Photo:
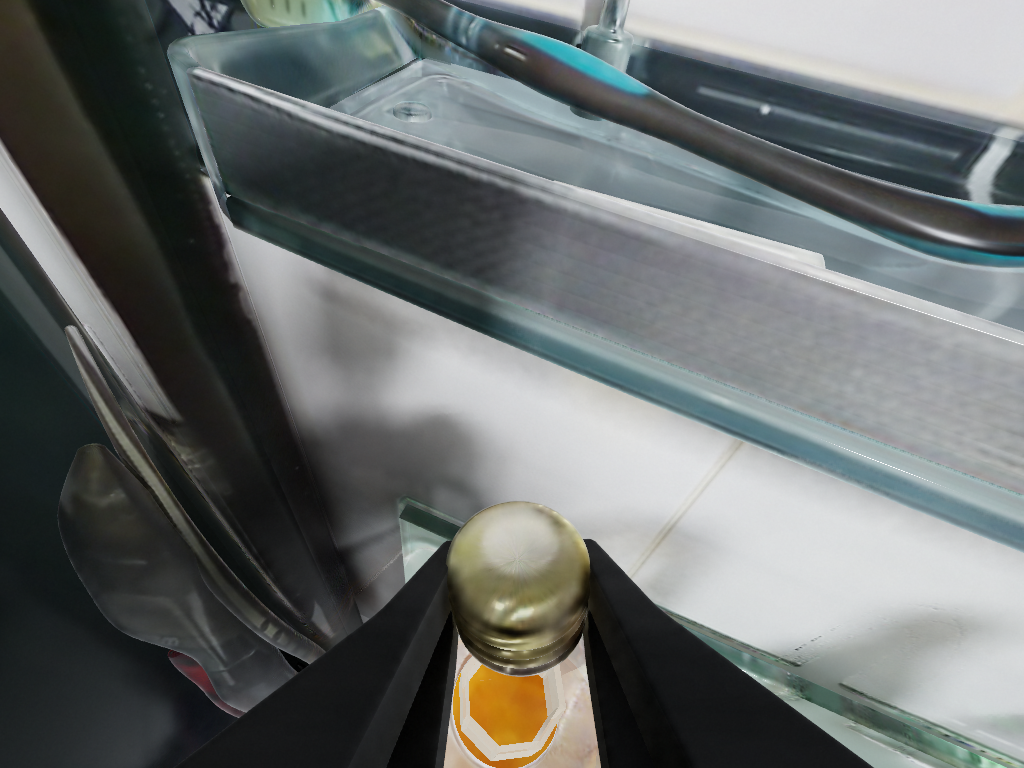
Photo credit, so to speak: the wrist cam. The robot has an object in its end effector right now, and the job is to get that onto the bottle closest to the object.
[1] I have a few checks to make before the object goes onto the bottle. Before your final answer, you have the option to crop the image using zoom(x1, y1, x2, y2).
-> zoom(350, 388, 730, 768)
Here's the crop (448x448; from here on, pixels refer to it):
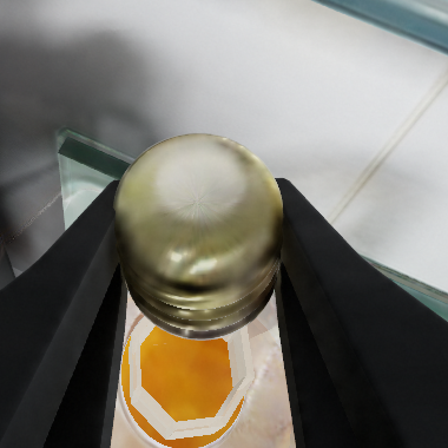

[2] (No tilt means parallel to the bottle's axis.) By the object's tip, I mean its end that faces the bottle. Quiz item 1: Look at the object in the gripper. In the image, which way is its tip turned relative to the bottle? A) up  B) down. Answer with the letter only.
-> B

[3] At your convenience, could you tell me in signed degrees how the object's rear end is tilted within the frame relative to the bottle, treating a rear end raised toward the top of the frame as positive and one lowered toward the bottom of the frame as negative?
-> +5°

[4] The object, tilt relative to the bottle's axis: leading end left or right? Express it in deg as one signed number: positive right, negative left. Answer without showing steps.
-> +8

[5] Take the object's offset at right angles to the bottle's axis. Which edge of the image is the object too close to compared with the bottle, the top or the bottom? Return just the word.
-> top

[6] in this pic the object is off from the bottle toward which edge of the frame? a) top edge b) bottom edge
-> a
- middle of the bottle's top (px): (192, 353)
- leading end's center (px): (200, 252)
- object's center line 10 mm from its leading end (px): (200, 228)
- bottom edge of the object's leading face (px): (201, 340)
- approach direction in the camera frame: [-0.12, 0.66, 0.74]
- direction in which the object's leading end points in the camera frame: [0.01, 0.73, 0.69]
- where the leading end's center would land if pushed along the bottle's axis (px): (192, 273)
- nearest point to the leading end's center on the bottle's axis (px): (201, 338)
